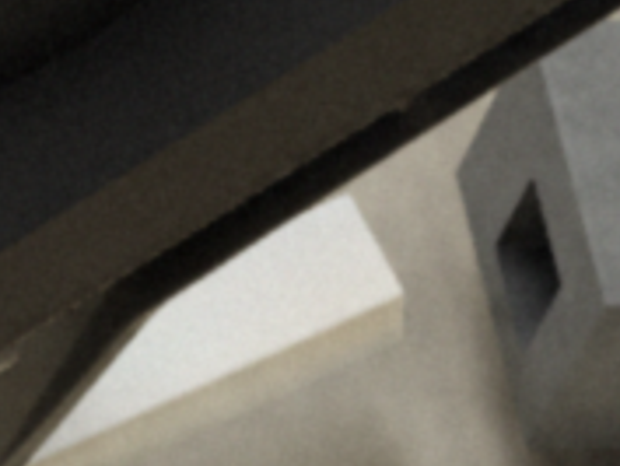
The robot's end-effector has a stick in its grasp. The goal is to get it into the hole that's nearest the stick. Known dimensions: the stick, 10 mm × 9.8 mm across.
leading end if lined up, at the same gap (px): (400,268)
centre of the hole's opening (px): (527,266)
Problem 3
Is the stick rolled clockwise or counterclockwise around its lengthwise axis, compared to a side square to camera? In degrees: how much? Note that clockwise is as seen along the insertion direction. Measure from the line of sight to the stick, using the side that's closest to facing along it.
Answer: counterclockwise, 22°
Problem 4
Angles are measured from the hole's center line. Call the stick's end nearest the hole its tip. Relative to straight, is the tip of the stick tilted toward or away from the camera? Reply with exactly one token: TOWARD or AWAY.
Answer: TOWARD
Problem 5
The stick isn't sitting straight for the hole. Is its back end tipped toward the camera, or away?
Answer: Away
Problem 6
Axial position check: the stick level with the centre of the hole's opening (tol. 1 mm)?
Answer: no
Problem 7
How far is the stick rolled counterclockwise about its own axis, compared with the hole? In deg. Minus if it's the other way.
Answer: -5
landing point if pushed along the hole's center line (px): (502,263)
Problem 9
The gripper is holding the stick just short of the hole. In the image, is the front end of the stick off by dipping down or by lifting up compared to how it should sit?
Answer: up
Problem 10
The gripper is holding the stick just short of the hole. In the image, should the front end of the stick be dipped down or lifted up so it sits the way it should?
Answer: down
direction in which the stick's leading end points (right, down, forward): [0.88, -0.42, 0.22]
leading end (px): (376,266)
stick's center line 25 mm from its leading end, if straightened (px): (78,272)
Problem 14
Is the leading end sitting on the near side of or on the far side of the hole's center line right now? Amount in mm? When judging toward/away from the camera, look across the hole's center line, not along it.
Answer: far side, 6 mm
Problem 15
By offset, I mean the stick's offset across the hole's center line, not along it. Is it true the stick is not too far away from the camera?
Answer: No
